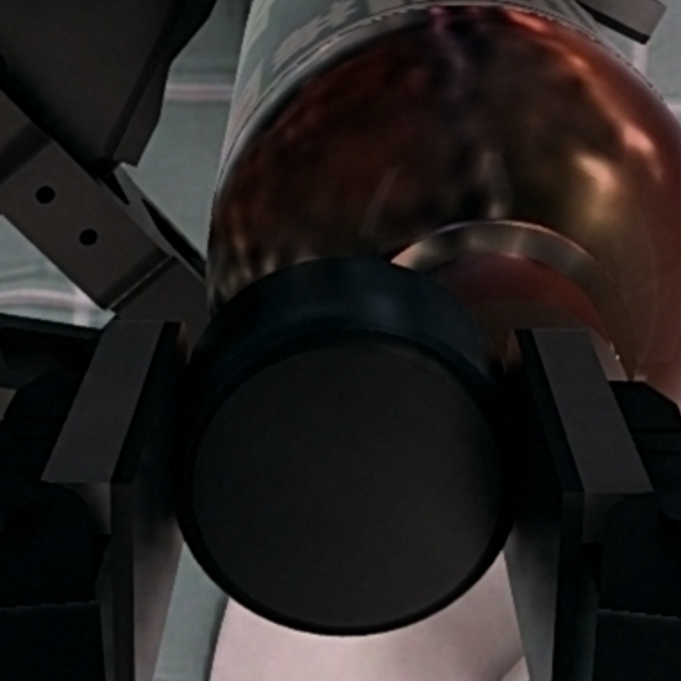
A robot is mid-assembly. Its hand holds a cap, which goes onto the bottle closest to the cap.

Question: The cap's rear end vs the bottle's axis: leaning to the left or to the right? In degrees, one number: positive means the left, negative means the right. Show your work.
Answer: Leading end at [345, 408]
10 mm back along its center line: [345, 456]
If it were straight, that would be at [347, 454]
The difference has a component of 1.9 px to the left
At about 11.33 px/mm, that's 1.9 / 11.33 = 0.2 mm
Its rear end leans asin(0.2 / 10) = 1° that way, so its leading end points to the right
=> 1

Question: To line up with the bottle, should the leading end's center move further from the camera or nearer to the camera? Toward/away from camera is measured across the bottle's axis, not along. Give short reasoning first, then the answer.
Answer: Leading end at [345, 408], bottle at [504, 420]
Gap along the axis ≈ 4.0 mm
Pushed straight on, it lands at [344, 392]
Its miss has a component of 54.2 px nearer to the camera
Scale that way ≈ 9.57 px/mm
Offset = 54.2 / 9.57 = 5.7 mm
=> further

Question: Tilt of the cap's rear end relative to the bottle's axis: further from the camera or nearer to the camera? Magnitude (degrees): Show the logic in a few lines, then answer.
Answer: If it were straight, the cap would be seen about 23° from end-on
It's seen about 25° from end-on
Its rear end leans 25 - 23 = 2° further from the camera, so its leading end points nearer to the camera
=> further, 2 deg

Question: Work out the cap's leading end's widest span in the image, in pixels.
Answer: 327 px

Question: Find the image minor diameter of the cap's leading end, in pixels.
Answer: 298 px

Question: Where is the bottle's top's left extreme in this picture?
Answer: [376, 441]

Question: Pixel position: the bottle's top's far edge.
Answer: [522, 536]

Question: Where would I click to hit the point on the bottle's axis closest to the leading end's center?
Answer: [509, 438]
